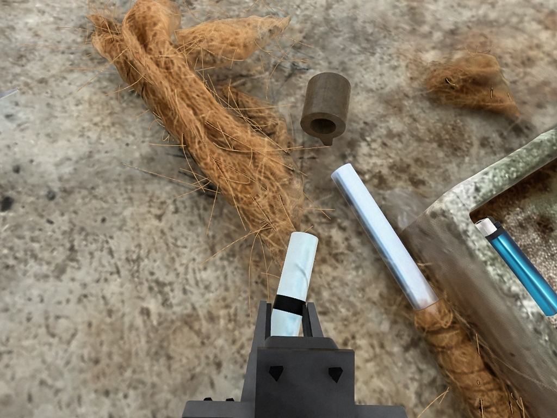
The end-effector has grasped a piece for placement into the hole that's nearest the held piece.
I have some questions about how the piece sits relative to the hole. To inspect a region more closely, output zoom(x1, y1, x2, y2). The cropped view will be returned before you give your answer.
zoom(130, 80, 450, 400)
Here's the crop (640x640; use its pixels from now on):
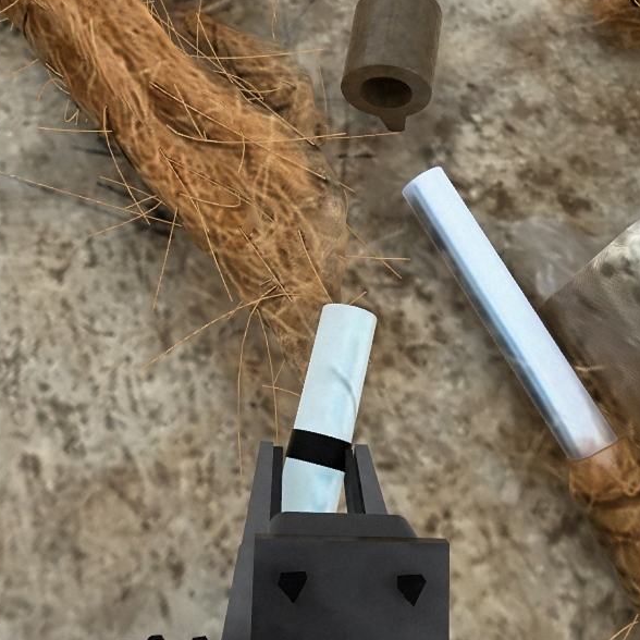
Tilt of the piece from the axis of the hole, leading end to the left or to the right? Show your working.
Leading end at (349, 312)
50 mm back along its center line: (316, 461)
If it were straight, that would be at (325, 464)
The difference has a component of 9.1 px to the left
At about 3.17 px/mm, that's 9.1 / 3.17 = 2.9 mm
Its tail end leans asin(2.9 / 50) = 3° that way, so its leading end points to the right
Final answer: Right
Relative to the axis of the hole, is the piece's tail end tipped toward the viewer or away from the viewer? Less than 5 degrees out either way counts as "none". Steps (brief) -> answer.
If it were straight, the piece would be seen about 77° from end-on
It's seen about 74° from end-on
Its tail end leans 77 - 74 = 3° toward the viewer, so its leading end points away from the viewer
Final answer: none
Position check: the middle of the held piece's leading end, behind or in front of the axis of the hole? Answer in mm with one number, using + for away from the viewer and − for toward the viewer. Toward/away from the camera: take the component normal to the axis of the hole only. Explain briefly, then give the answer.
Leading end at (349, 312), hole at (385, 93)
Gap along the axis ≈ 91.5 mm
Pushed straight in, it lands at (386, 87)
Its miss has a component of 5.8 px toward the viewer
Scale that way ≈ 1.5 px/mm
Offset = 5.8 / 1.5 = 3.9 mm
Final answer: -3.9
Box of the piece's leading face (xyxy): [323, 303, 377, 322]
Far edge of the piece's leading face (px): (348, 320)
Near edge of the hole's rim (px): (388, 76)
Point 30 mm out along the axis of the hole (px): (374, 160)
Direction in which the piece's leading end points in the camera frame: [0.24, -0.91, 0.34]
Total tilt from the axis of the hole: 4 degrees
